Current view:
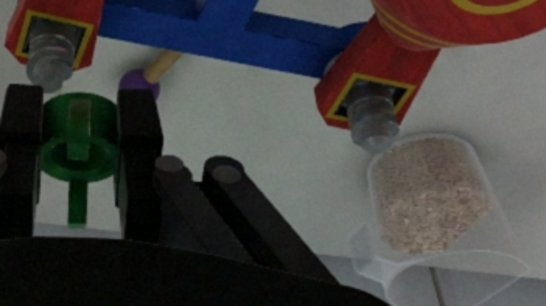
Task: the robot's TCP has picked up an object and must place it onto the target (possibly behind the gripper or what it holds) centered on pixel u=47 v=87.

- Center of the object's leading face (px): (80, 117)
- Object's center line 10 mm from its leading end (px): (78, 156)
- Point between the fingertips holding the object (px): (79, 126)
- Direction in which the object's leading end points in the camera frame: [0.05, -0.81, 0.59]
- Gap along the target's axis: 0.014 m
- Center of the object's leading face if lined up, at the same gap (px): (43, 133)
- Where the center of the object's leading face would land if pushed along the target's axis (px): (83, 70)
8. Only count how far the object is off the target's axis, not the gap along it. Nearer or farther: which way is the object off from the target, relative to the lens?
Nearer
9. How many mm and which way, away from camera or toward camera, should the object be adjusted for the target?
6 mm away from the camera.
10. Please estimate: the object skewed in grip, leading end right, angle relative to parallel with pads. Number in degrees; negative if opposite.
1
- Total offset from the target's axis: 0.010 m
